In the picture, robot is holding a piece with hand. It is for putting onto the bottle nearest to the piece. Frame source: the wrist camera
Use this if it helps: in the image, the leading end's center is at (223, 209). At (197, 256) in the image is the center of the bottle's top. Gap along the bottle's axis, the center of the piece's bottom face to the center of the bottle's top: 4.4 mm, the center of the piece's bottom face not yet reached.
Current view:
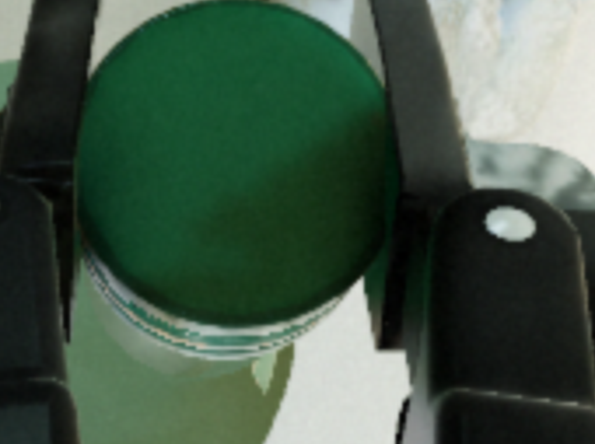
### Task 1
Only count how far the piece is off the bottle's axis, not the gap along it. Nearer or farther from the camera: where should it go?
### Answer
nearer
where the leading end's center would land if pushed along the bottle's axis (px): (210, 215)
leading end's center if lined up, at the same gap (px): (210, 250)
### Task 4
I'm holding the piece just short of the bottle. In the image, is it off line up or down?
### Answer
up
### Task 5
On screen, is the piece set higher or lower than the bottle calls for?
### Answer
higher
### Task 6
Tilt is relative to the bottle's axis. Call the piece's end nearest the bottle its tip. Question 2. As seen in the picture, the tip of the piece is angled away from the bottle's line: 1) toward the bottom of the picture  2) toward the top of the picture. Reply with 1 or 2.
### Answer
1
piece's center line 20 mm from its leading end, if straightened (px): (290, 176)
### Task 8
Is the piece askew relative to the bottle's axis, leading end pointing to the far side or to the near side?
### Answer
far side
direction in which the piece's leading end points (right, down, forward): [-0.08, 0.40, 0.91]
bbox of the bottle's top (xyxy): [83, 141, 305, 377]
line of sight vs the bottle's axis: 18.8°
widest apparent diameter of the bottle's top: 239 px
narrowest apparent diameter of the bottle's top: 222 px
